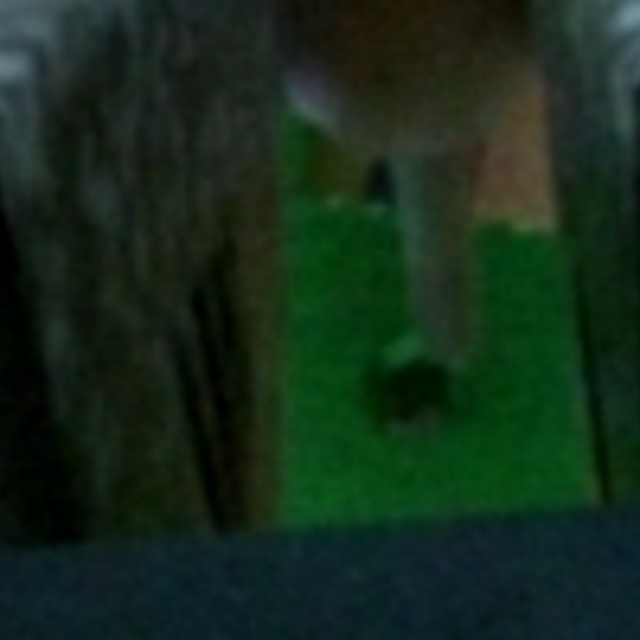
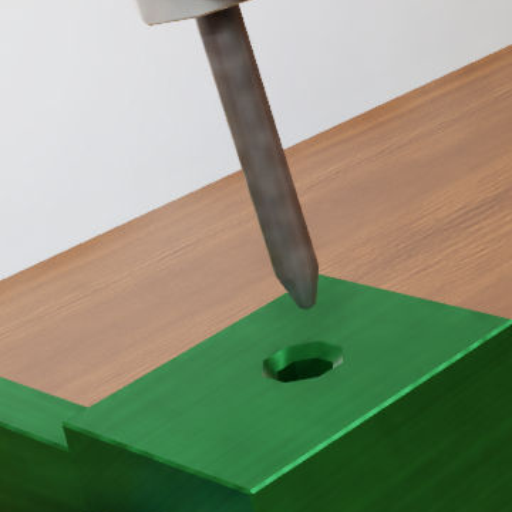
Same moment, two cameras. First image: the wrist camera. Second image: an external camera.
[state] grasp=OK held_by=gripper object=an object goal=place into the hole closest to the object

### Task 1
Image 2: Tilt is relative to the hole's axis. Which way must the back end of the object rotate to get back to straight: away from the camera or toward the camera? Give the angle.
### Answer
Toward the camera, 5°

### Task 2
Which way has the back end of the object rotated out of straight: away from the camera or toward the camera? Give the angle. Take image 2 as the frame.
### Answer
Away from the camera, 5°

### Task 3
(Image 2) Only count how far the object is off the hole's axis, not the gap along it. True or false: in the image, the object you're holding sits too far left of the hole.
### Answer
False

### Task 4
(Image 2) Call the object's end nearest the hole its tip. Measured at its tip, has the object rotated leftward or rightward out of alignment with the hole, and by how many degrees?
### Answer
Rightward, 5°

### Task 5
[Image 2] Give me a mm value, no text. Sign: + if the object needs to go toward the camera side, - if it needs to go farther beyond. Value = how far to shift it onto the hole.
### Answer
2

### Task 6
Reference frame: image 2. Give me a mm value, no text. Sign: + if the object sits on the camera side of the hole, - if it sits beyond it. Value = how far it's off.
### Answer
-2
